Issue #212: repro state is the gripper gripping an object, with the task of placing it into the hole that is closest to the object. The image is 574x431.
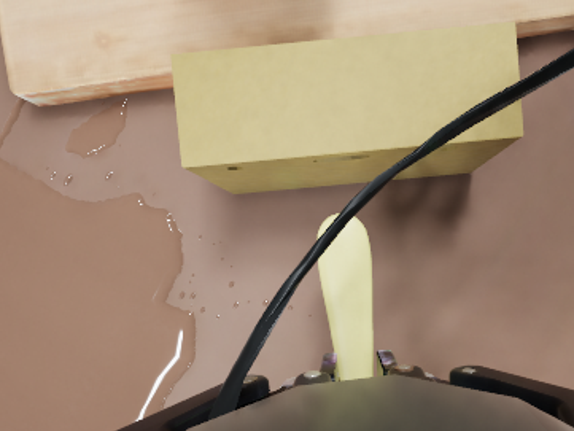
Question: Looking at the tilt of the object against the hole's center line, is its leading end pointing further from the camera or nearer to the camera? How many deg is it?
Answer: 1° further
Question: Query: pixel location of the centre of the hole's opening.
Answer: [341, 158]
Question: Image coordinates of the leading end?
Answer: [339, 213]
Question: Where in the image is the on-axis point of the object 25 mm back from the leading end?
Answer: [345, 271]
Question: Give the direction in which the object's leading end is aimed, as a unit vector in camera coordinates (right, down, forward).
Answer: [-0.09, -1.00, -0.01]
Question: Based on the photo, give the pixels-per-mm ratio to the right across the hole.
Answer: 2.4
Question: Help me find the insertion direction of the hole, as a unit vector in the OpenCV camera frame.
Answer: [-0.09, -1.00, -0.03]
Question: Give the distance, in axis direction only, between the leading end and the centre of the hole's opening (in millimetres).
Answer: 22.0
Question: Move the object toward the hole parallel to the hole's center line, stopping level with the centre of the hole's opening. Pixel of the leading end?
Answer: [335, 162]
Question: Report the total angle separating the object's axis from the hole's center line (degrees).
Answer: 1
